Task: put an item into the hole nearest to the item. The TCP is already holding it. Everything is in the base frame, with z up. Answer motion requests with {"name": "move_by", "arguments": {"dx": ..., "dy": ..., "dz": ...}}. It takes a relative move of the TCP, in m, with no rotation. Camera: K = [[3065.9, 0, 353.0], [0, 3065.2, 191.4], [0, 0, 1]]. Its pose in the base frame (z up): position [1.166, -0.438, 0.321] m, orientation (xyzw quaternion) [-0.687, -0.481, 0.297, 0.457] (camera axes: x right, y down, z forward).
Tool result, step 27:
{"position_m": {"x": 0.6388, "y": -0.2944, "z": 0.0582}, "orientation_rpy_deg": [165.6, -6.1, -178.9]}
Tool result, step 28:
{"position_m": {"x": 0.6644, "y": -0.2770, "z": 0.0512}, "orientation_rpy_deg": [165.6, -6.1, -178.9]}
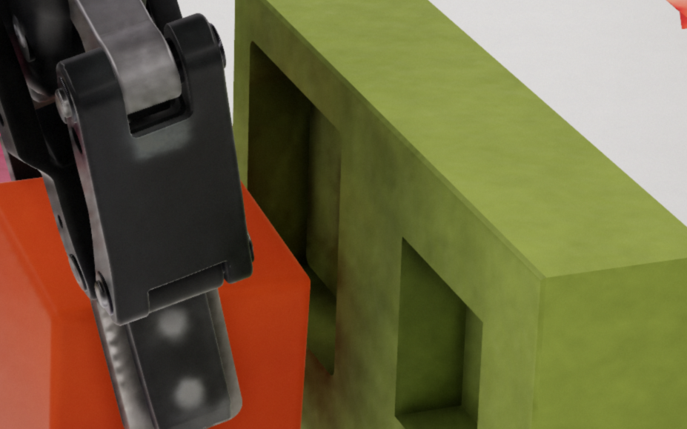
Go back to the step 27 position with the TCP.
{"name": "move_by", "arguments": {"dx": -0.0256, "dy": -0.0174, "dz": 0.0070}}
